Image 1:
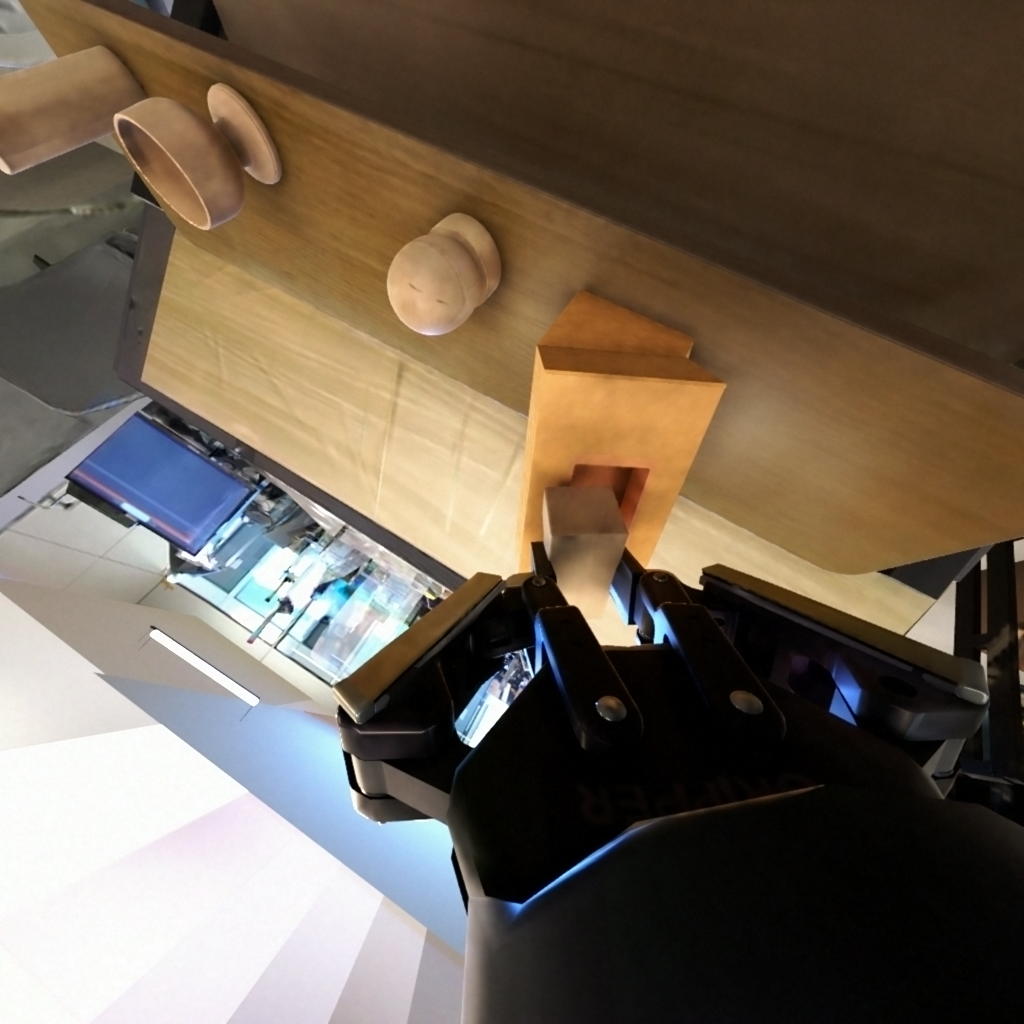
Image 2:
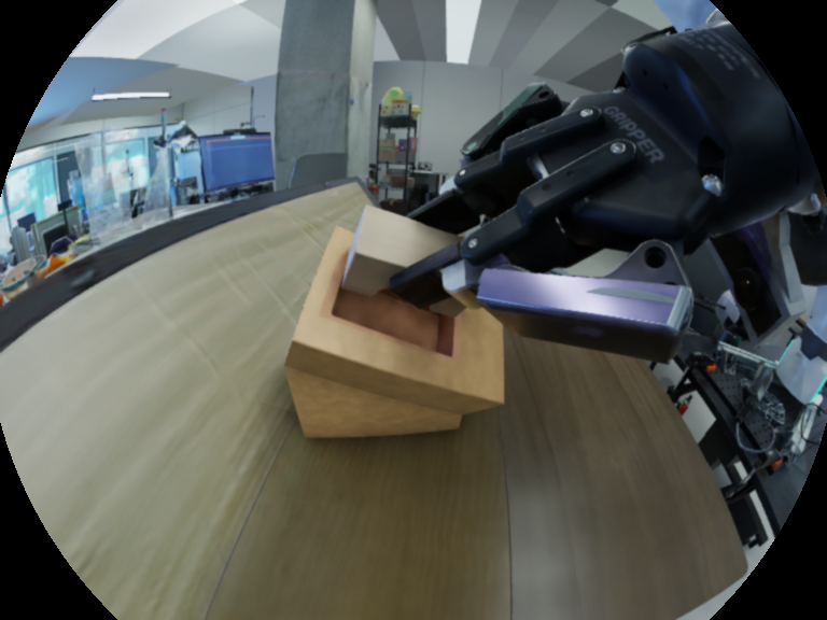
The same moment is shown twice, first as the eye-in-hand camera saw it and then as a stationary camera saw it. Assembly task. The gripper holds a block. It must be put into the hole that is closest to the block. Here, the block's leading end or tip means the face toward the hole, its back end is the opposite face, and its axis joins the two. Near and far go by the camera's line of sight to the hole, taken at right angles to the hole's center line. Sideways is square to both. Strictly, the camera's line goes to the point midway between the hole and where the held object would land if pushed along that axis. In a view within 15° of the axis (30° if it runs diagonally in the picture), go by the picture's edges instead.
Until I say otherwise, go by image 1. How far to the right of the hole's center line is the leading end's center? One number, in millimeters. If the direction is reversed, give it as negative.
-13.6
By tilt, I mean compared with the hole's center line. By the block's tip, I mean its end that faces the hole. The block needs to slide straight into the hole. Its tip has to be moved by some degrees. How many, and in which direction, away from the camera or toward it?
6 degrees, away from the camera.
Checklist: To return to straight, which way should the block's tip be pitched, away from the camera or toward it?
The tip should be pitched 6° away from the camera.
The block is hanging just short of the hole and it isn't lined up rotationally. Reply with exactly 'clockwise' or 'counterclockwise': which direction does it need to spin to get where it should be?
clockwise
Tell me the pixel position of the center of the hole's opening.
[596, 523]
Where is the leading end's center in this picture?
[570, 534]
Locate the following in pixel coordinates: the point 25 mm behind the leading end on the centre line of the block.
[578, 576]
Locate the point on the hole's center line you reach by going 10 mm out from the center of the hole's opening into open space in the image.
[600, 537]
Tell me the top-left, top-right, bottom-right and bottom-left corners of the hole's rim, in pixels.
[574, 463], [650, 468], [613, 571], [552, 568]
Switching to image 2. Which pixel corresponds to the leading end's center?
[403, 280]
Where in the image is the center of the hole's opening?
[400, 308]
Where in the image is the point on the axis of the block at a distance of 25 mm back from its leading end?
[423, 251]
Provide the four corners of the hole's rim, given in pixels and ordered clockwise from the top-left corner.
[348, 258], [455, 303], [452, 357], [330, 314]
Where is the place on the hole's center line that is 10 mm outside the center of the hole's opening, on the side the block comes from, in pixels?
[410, 299]
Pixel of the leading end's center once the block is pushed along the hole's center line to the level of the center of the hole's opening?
[399, 285]
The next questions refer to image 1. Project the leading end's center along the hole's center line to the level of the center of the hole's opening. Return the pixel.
[568, 527]
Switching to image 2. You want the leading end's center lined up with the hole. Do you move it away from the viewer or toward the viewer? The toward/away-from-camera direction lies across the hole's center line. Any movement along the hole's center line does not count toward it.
Toward
